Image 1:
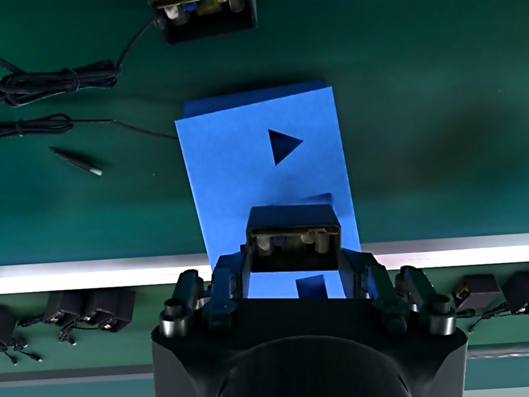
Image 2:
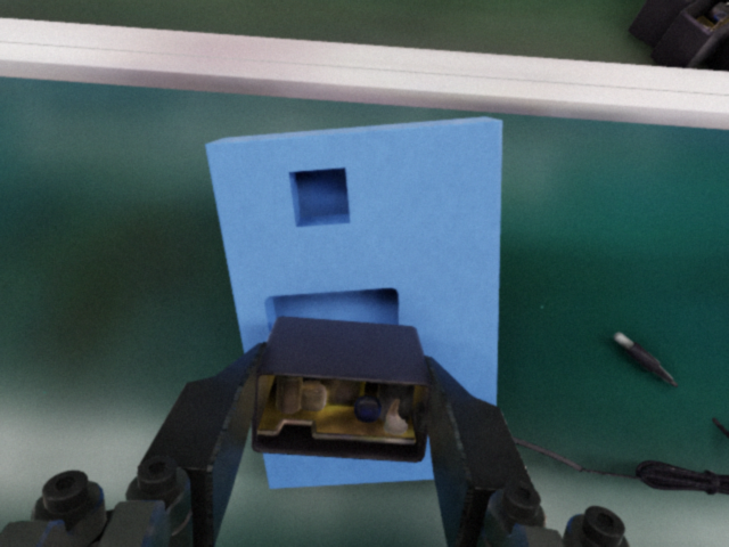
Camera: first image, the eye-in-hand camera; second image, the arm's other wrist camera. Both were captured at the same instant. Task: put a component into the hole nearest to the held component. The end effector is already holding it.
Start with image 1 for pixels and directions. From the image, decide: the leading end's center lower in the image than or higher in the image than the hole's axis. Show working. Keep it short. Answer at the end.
Leading end at [291, 225], hole at [297, 220]
Gap along the axis ≈ 18.4 mm
Pushed straight in, it lands at [290, 218]
Its miss has a component of 2.0 px up in the image
Scale that way ≈ 1.49 px/mm
Offset = 2.0 / 1.49 = 1.3 mm
Answer: higher
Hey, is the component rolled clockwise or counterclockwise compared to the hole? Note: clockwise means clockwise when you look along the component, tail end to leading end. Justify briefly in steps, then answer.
Across its leading end, its midline runs from [251, 226] to [332, 224]
Matched to the hole, that would run from [252, 232] to [331, 217]
So it's rolled about 10° clockwise
Answer: clockwise
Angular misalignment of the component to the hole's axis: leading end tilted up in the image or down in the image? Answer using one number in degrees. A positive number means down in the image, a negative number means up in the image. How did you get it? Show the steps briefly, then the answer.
Leading end at [291, 225]
30 mm back along its center line: [293, 242]
If it were straight, that would be at [294, 239]
The difference has a component of 3.4 px down in the image
At about 1.78 px/mm, that's 3.4 / 1.78 = 1.9 mm
Its tail end leans asin(1.9 / 30) = 4° that way, so its leading end points up in the image
Answer: -4
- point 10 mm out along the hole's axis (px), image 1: [298, 224]
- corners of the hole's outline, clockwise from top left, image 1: [255, 207], [332, 191], [340, 232], [263, 247]
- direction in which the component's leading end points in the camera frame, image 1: [0.03, -0.25, 0.97]
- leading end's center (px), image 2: [344, 353]
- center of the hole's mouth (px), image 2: [334, 325]
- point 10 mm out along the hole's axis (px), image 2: [332, 337]
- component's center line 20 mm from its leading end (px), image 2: [343, 382]
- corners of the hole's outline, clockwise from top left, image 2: [263, 296], [398, 287], [401, 352], [273, 360]
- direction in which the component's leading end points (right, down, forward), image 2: [-0.02, -0.29, 0.96]
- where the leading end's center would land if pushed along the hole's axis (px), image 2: [346, 329]
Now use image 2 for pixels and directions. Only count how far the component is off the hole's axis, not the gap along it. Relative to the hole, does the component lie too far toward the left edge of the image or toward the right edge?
It lies too far toward the right edge.
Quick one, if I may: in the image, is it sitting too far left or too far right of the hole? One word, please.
right
